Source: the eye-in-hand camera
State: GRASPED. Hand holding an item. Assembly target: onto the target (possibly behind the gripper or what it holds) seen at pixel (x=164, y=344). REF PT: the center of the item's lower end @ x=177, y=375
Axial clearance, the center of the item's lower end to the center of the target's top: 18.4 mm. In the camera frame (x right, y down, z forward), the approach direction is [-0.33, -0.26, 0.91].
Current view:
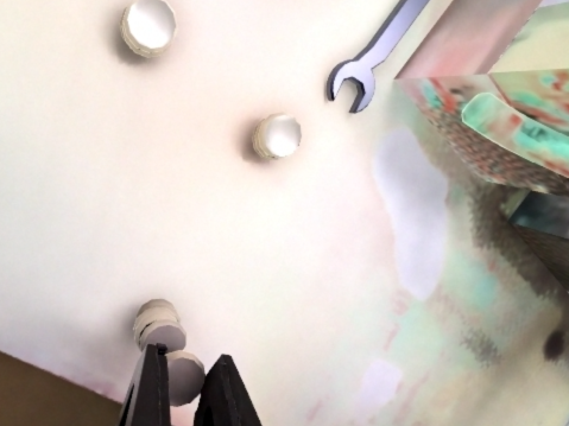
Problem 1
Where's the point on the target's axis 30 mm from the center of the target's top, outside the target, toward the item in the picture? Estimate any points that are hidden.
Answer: x=186, y=400
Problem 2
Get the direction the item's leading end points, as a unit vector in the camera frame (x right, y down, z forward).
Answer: [-0.29, -0.05, 0.96]
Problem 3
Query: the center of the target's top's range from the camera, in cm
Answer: 15.4 cm
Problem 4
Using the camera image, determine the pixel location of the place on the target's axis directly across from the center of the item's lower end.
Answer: x=176, y=376
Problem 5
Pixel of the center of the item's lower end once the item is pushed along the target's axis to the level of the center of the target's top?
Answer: x=165, y=344
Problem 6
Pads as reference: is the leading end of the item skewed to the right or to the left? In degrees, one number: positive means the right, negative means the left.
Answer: 0
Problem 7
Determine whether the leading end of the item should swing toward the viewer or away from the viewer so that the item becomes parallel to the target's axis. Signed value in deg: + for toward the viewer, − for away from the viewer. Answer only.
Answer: 13
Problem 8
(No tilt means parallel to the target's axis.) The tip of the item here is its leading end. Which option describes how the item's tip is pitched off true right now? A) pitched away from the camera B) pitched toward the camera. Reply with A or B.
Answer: A
